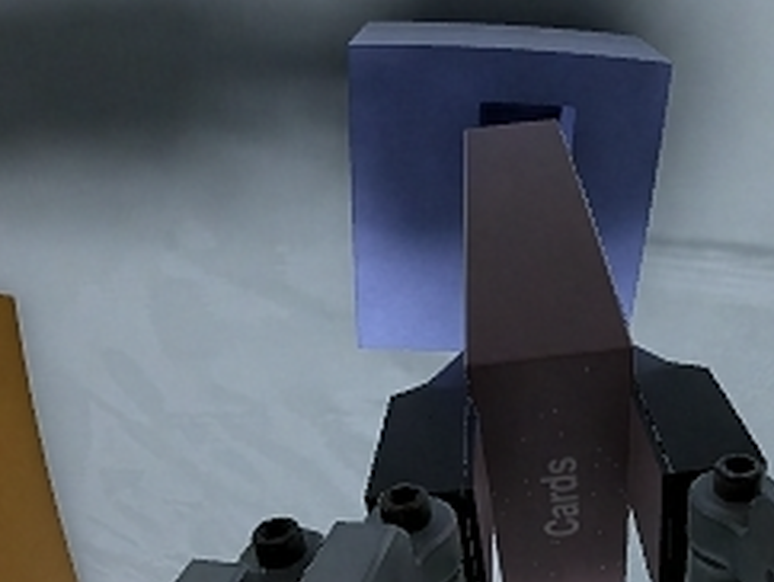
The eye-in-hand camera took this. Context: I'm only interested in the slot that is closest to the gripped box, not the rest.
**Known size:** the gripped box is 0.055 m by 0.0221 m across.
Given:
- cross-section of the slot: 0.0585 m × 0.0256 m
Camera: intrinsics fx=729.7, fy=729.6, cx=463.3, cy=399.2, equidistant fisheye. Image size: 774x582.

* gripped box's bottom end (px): (522, 226)
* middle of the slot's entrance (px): (520, 203)
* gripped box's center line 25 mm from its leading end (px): (530, 278)
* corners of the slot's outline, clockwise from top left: (479, 101), (575, 107), (554, 295), (470, 291)
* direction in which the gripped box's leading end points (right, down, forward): [0.00, -0.65, 0.76]
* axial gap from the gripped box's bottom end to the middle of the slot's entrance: 26 mm
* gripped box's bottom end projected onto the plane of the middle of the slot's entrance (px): (515, 189)
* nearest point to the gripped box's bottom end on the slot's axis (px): (527, 242)
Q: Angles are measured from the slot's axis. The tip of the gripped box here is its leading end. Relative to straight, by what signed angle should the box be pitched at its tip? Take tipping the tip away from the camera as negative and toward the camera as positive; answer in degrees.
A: -3°
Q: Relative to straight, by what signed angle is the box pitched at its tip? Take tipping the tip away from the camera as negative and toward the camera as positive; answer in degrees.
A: +3°
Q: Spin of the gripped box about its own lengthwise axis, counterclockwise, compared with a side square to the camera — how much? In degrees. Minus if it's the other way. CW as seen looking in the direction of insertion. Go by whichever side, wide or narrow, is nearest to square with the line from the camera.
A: -2
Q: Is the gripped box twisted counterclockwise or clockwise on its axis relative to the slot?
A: counterclockwise
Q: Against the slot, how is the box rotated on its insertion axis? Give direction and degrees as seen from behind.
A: Anticlockwise 10°
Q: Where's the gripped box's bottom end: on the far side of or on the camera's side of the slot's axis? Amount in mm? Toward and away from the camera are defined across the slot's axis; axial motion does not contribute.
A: 5 mm to the camera's side
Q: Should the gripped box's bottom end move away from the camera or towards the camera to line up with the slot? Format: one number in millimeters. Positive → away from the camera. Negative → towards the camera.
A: 5
